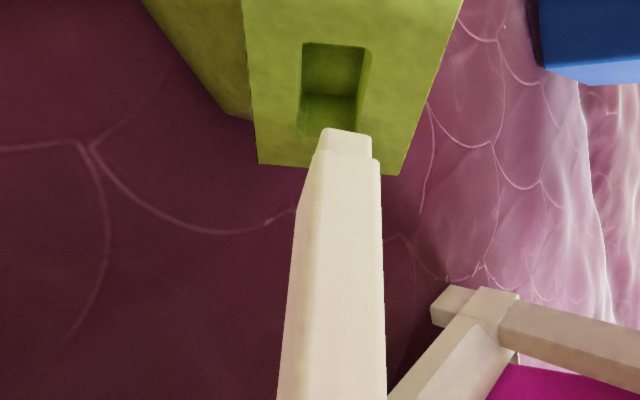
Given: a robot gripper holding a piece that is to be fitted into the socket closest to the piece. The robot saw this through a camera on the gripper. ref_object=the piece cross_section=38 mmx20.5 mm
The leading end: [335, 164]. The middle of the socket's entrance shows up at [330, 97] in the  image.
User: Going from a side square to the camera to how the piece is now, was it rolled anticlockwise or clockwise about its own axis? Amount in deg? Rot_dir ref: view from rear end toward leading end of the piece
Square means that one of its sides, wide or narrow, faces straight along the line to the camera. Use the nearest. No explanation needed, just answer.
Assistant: 12° clockwise
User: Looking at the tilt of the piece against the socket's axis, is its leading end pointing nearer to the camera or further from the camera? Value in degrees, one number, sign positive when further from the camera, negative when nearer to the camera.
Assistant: 1
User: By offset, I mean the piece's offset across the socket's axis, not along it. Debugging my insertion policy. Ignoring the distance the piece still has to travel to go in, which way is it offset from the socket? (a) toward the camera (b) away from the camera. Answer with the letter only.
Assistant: b
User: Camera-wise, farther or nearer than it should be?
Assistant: Farther
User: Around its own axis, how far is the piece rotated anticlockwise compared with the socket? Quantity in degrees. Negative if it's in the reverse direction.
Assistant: -8
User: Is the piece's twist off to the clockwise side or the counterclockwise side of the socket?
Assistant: clockwise
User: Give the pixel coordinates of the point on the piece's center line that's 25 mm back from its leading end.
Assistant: [332, 226]
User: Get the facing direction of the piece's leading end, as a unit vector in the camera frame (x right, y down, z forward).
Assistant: [0.06, -0.83, 0.56]
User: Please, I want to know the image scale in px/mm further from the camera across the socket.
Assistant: 2.3
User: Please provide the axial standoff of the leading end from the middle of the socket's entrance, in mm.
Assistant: 12.3
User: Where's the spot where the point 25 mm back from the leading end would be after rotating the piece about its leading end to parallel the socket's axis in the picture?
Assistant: [332, 227]
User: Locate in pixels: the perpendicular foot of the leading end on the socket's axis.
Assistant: [328, 125]
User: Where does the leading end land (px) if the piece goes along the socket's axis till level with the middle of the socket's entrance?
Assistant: [337, 137]
